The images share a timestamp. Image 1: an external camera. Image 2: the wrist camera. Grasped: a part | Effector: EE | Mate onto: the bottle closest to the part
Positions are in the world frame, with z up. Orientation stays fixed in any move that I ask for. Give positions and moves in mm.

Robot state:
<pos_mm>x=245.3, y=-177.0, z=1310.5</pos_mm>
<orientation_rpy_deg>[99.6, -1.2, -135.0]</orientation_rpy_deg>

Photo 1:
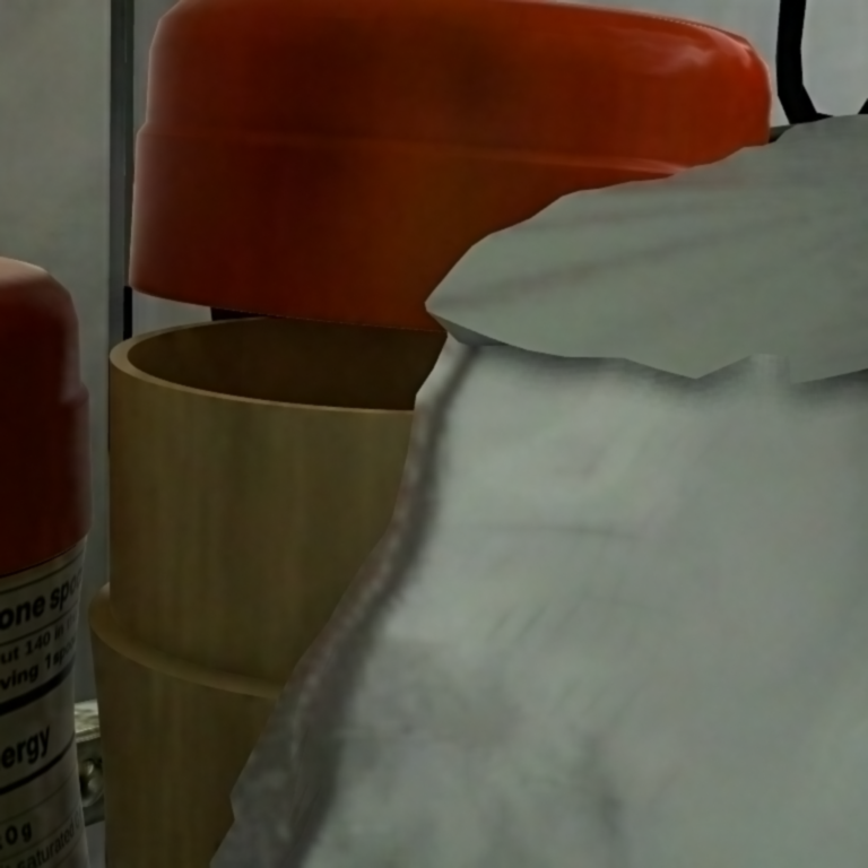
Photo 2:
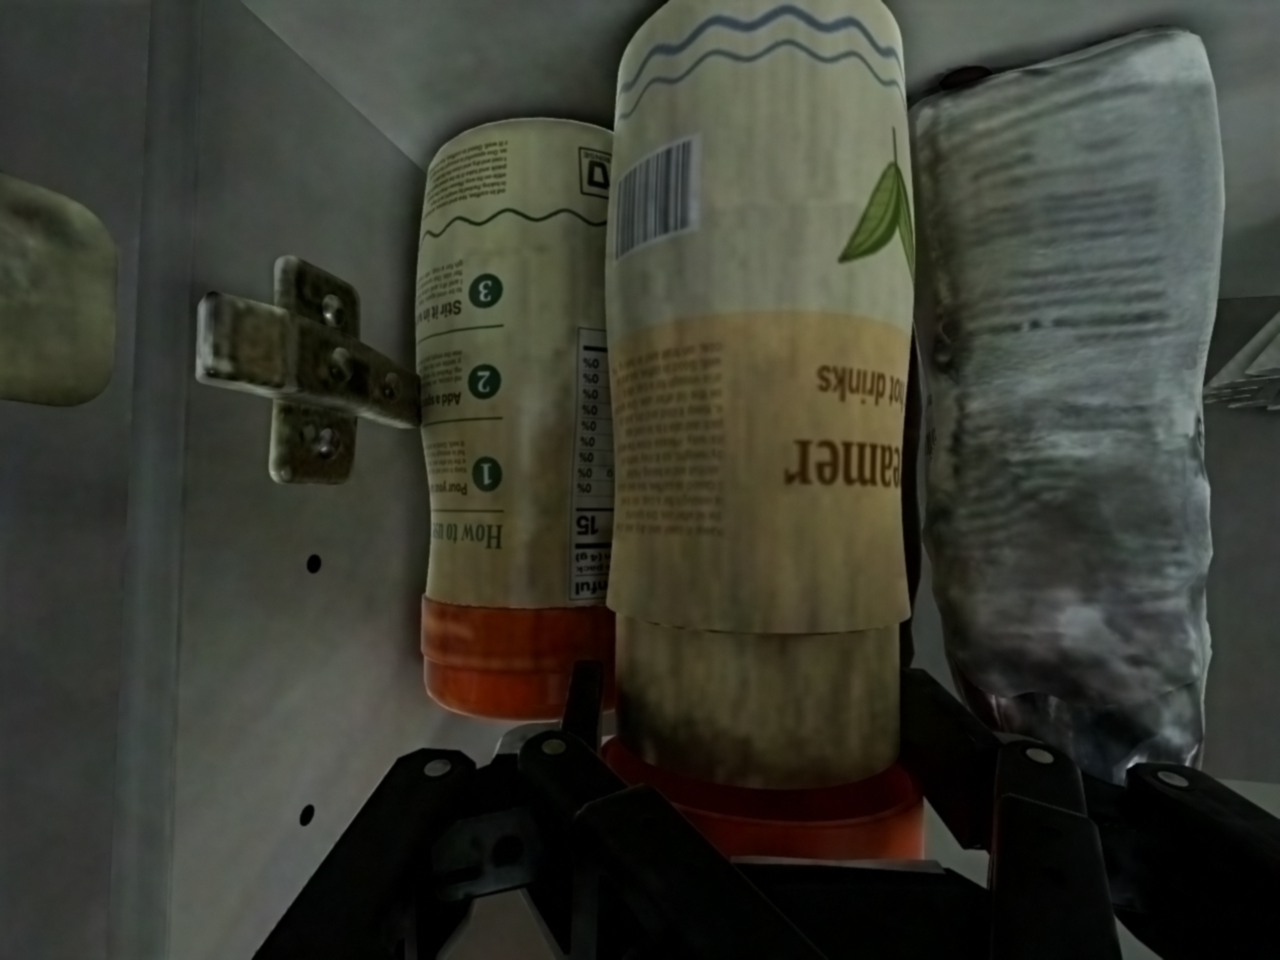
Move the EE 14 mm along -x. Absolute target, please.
x=231.3, y=-177.0, z=1310.5
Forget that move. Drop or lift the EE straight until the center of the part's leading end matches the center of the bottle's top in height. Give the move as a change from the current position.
x=0.0, y=0.0, z=-5.2
